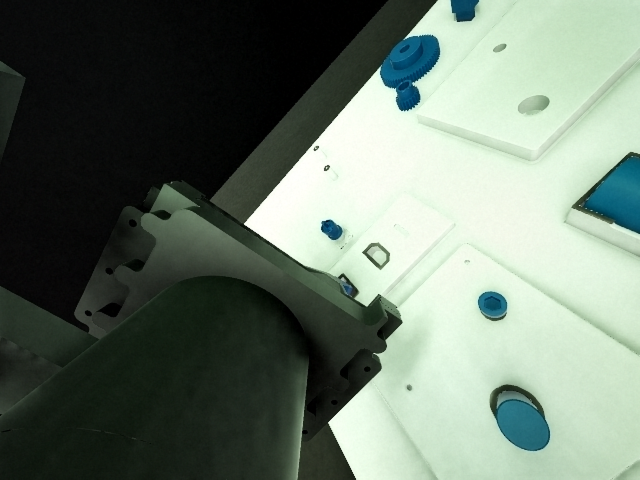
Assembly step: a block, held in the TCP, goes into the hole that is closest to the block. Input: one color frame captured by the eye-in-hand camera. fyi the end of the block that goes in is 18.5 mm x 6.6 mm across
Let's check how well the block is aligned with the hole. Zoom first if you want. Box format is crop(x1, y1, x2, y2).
crop(300, 240, 400, 340)
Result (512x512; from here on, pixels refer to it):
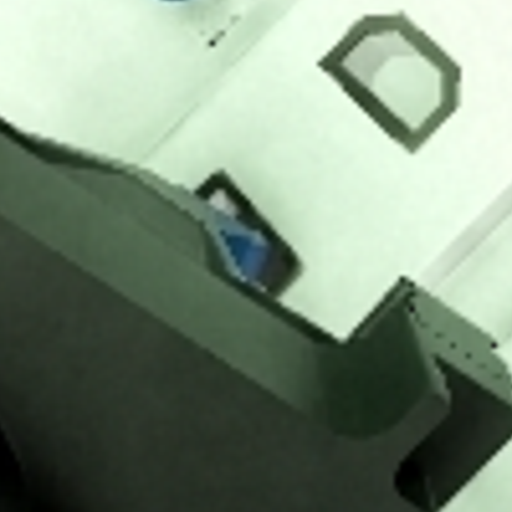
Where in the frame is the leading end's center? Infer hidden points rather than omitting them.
x=217, y=232
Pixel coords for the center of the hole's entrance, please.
x=236, y=242
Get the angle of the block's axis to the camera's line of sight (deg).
30 deg
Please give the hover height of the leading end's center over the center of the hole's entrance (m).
0.0064 m
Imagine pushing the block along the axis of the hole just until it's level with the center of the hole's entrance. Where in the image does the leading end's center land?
x=236, y=242
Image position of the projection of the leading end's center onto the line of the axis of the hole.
x=217, y=232
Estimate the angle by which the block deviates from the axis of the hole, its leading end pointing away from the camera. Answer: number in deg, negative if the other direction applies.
4
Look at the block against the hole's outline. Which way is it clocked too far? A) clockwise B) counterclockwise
B
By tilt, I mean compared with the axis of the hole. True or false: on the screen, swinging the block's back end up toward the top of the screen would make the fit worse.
False
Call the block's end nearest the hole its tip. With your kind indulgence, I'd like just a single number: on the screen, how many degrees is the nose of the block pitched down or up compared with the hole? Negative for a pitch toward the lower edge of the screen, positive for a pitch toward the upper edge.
+12°
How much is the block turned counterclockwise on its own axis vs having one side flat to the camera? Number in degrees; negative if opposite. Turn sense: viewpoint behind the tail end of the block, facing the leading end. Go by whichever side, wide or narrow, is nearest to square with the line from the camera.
-27
